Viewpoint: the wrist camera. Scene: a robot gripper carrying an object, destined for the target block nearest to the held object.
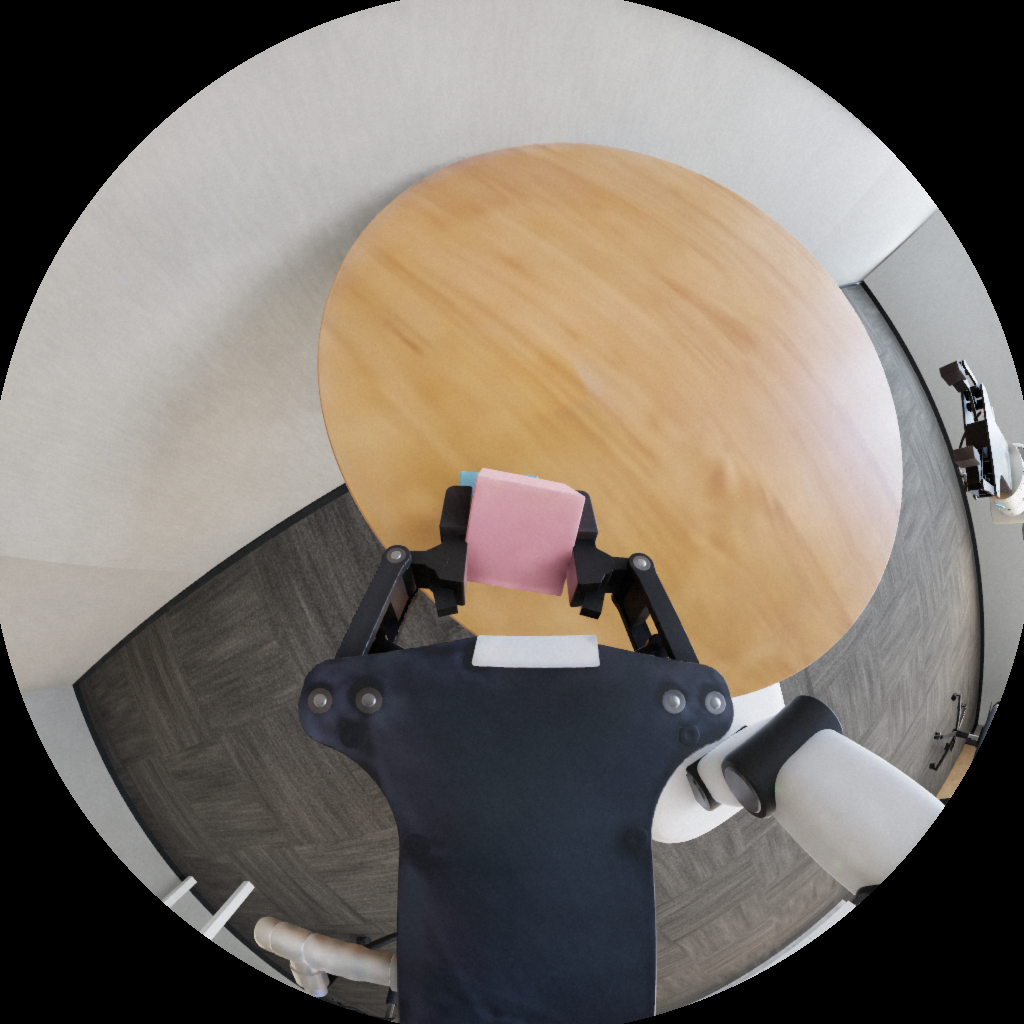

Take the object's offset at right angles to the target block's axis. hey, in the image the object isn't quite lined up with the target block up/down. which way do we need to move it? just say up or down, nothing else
up

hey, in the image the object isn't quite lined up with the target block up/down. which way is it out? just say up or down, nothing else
down

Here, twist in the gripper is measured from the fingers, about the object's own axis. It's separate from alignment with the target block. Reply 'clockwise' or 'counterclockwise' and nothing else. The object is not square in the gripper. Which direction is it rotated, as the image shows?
clockwise

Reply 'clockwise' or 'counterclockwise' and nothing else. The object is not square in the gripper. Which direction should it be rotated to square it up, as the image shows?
counterclockwise

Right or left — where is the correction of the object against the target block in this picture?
Left

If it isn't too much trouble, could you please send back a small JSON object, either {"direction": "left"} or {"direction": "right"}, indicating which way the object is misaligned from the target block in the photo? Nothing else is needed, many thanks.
{"direction": "right"}

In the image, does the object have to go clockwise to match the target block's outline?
No.

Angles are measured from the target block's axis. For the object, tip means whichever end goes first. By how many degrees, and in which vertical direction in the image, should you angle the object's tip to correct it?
20.2° down

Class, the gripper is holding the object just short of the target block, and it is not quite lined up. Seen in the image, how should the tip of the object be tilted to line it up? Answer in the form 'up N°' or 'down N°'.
down 20.2°

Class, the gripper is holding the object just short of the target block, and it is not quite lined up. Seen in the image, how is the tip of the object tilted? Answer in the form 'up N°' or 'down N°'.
up 20.2°
